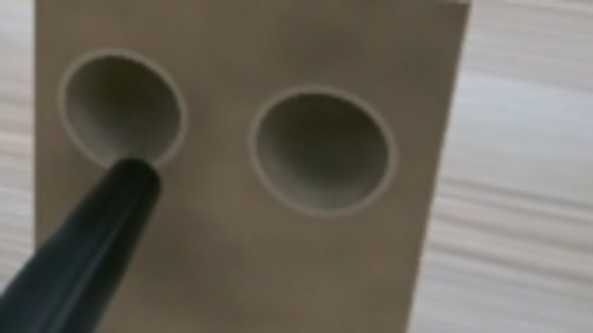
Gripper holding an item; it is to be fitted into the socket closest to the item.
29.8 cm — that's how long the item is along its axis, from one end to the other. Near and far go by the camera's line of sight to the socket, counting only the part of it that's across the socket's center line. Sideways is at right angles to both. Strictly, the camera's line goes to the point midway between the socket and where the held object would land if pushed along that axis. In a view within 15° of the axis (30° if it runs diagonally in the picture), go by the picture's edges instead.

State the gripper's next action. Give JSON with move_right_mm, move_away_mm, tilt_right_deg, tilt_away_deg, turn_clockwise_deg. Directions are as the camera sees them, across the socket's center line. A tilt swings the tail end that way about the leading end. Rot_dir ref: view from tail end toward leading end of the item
{"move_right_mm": -6.4, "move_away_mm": -2.3, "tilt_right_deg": 0, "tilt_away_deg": 0, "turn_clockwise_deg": 0}

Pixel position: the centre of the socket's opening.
[121, 112]

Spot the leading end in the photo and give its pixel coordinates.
[138, 177]

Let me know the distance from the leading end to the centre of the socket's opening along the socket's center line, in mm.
6.3 mm

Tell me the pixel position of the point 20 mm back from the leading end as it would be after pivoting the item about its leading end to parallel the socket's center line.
[82, 267]

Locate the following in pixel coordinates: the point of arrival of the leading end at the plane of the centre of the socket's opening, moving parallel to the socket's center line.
[154, 152]
